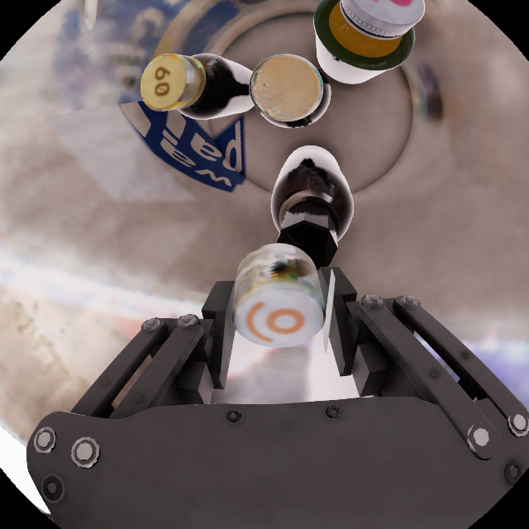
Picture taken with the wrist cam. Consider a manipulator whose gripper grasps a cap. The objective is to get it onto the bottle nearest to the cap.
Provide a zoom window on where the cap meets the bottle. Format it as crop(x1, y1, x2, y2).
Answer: crop(170, 160, 340, 330)
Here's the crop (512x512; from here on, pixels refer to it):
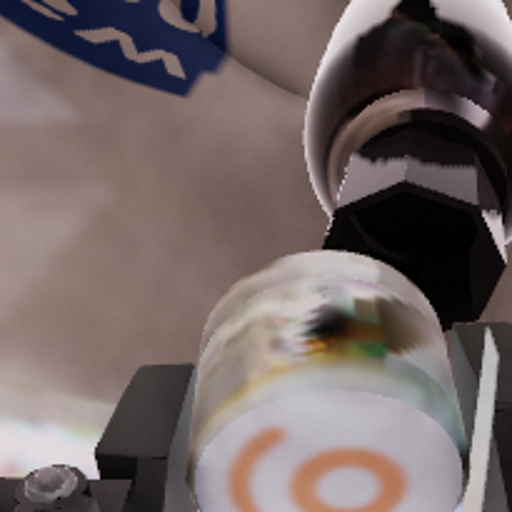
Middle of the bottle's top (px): (410, 266)
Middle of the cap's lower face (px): (323, 362)
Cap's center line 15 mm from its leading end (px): (327, 448)
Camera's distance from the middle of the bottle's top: 9.6 cm
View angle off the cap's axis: 39°
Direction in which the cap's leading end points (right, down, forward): [0.02, -0.57, 0.82]
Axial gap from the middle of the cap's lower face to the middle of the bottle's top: 16 mm
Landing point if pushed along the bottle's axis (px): (341, 287)
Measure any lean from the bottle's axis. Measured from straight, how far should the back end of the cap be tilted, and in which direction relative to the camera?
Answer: 5°, away from the camera
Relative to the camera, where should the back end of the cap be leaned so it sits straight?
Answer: Away from the camera
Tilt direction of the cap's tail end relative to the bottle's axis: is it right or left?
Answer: Right
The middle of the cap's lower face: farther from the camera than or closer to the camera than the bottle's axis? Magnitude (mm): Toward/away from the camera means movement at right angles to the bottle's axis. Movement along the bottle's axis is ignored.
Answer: 6 mm farther
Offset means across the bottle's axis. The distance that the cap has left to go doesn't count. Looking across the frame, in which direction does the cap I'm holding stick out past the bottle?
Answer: To the left.
